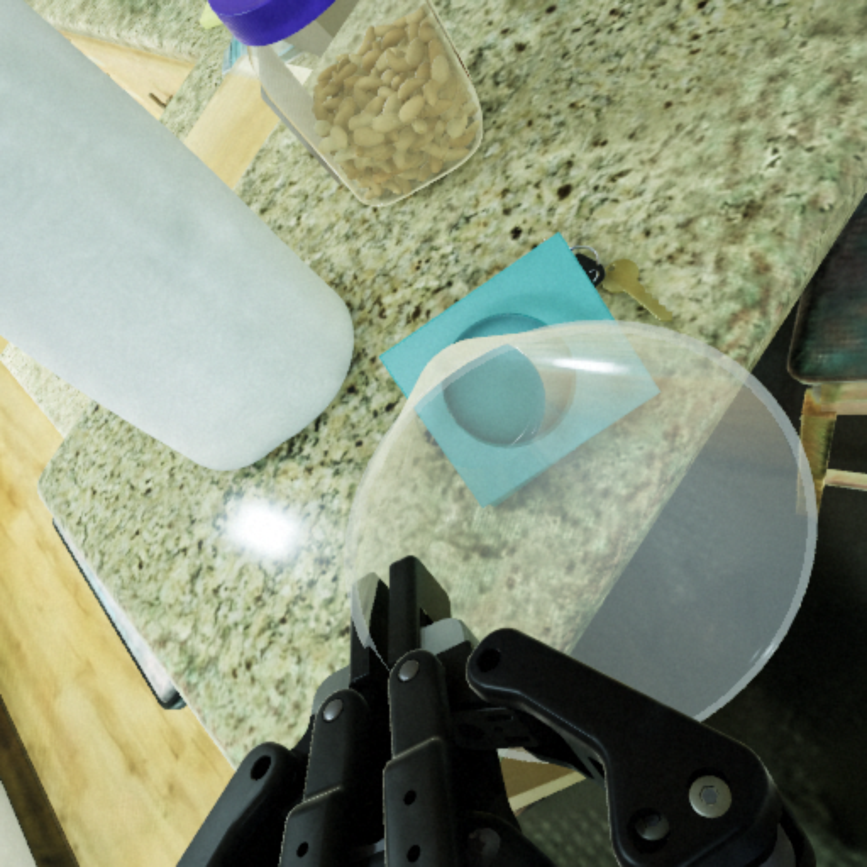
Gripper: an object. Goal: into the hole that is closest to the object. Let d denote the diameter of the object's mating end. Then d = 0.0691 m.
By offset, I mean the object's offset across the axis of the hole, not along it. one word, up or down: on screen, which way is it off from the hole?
down

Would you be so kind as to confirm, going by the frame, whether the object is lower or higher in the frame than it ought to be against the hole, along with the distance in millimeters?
Lower, 10.9 mm

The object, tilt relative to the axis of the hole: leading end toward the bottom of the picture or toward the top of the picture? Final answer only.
Up

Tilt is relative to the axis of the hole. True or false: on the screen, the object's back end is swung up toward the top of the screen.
False

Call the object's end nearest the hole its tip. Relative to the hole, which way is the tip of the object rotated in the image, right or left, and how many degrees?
Left, 4 degrees

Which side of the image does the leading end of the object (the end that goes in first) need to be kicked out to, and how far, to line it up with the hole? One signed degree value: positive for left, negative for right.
-4°

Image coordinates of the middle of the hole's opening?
(508, 381)

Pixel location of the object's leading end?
(478, 403)

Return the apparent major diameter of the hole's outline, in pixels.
136

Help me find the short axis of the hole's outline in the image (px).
133

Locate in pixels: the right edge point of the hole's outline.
(576, 381)

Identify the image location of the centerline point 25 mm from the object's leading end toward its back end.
(485, 413)

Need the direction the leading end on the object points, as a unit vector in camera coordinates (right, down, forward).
[-0.06, -0.24, 0.97]

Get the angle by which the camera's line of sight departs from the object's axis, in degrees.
14

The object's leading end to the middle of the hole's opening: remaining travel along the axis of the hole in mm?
Can't tell exactly when looking along the axis: probably 0 to 28 mm. A side view would help.

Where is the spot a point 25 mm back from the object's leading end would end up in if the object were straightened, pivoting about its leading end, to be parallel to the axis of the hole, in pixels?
(481, 408)

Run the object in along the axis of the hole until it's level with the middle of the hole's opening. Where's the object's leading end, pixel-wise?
(478, 402)
